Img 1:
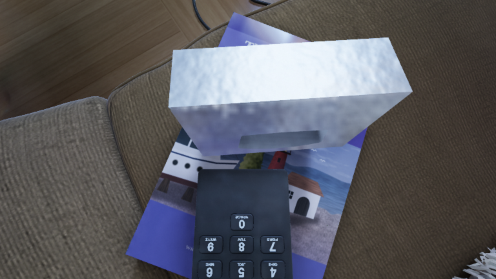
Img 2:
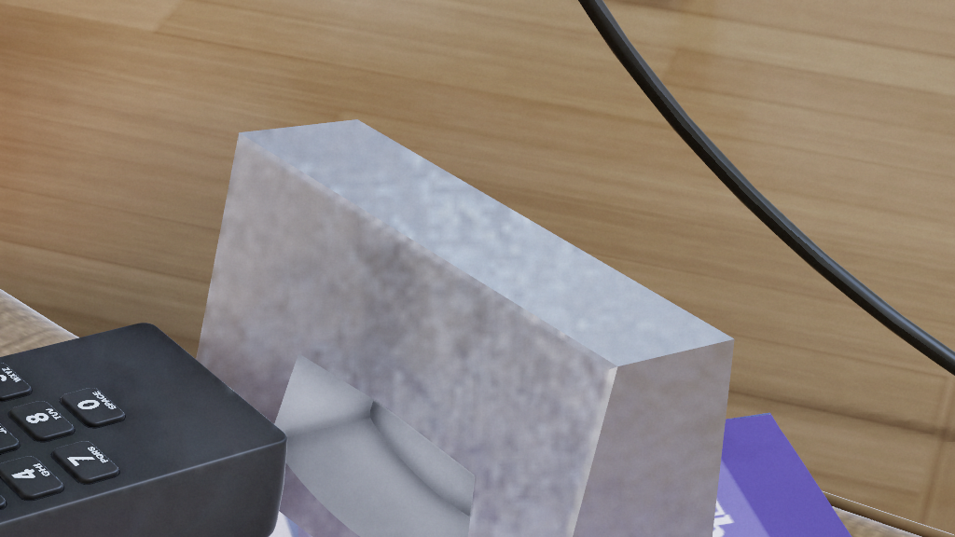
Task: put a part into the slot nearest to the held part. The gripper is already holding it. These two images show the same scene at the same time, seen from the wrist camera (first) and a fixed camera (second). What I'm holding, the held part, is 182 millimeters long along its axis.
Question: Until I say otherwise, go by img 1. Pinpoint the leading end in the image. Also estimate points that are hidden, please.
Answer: (243, 170)
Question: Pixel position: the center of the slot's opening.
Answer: (281, 140)
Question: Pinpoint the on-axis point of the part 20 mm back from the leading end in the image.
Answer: (243, 209)
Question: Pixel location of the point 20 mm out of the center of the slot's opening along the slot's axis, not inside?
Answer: (286, 176)
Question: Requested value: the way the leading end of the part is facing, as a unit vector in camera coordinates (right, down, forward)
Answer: [0.00, -0.96, 0.27]
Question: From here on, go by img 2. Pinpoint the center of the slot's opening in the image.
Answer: (370, 471)
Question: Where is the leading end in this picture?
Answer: (217, 431)
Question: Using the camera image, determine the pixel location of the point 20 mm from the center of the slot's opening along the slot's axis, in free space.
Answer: (278, 494)
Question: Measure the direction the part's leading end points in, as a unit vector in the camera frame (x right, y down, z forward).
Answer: [0.77, -0.19, 0.61]
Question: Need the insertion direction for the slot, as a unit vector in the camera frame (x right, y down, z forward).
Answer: [0.70, -0.13, 0.70]
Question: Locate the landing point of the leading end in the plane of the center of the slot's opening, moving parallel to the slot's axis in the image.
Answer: (284, 417)
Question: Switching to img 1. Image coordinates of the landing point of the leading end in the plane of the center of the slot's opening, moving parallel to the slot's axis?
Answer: (241, 144)
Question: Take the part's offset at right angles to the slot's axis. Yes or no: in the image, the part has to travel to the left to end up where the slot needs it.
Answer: No
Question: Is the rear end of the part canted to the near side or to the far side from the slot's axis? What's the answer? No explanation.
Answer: far side
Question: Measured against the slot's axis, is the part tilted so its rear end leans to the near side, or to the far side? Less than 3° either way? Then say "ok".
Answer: far side
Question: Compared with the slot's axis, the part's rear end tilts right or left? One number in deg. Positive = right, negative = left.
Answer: -4.8
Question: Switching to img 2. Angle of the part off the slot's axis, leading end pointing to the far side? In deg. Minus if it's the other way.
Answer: -6.9
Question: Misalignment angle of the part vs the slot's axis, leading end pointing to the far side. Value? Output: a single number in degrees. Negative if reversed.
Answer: -6.9
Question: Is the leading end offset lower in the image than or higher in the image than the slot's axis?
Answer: higher
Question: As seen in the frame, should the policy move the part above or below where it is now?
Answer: Below
